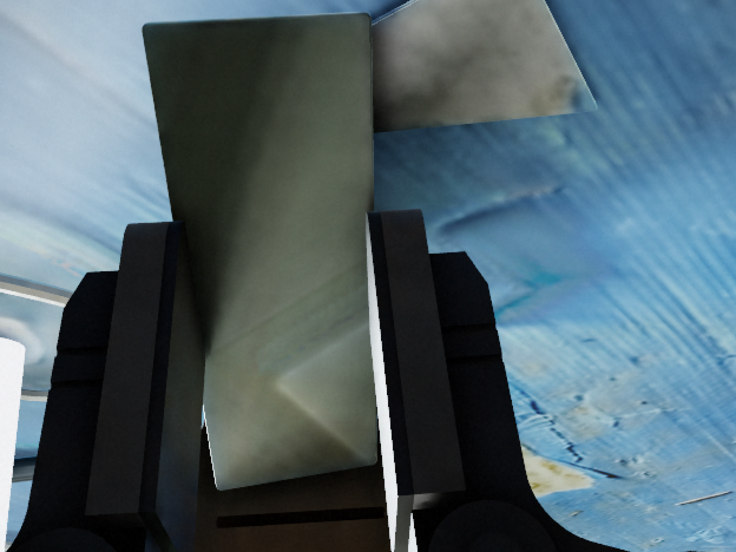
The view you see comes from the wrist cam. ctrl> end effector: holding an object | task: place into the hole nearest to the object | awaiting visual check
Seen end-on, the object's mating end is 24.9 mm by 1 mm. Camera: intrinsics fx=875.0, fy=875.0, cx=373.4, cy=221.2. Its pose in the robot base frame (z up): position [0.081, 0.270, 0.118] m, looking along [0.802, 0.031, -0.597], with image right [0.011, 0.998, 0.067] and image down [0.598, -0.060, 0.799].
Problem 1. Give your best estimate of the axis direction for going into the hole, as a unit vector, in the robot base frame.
[1.00, 0.00, 0.00]
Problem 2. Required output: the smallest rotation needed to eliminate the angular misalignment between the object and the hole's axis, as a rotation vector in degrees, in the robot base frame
[0, 24, 1]
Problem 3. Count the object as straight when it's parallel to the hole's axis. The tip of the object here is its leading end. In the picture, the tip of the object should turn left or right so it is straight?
right
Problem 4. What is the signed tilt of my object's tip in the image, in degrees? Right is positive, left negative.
-6°
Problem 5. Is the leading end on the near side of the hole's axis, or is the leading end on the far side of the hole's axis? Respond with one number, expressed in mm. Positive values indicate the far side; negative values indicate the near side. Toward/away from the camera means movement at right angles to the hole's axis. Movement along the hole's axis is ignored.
+4.1
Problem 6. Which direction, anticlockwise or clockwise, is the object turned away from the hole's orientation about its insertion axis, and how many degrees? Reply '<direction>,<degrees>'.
anticlockwise,7
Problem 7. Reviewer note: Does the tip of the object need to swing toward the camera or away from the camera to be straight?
The tip needs to swing 23° away from the camera.
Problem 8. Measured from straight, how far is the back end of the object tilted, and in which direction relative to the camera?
23°, away from the camera
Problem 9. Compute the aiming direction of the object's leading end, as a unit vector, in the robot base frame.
[0.92, -0.02, 0.40]
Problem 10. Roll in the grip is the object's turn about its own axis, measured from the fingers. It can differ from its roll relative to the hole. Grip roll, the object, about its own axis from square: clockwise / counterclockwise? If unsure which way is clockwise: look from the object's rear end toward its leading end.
counterclockwise
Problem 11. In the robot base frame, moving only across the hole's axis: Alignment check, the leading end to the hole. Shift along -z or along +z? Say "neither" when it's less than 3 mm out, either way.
+z
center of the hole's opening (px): (300, 517)
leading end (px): (297, 478)
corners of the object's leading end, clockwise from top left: (218, 486), (374, 464), (375, 469), (218, 491)
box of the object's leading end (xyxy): [218, 464, 375, 491]
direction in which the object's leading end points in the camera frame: [0.02, 0.87, 0.49]
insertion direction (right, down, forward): [0.01, 0.60, 0.80]
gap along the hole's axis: 5.2 mm
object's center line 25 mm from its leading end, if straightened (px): (281, 406)
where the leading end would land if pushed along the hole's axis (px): (300, 490)
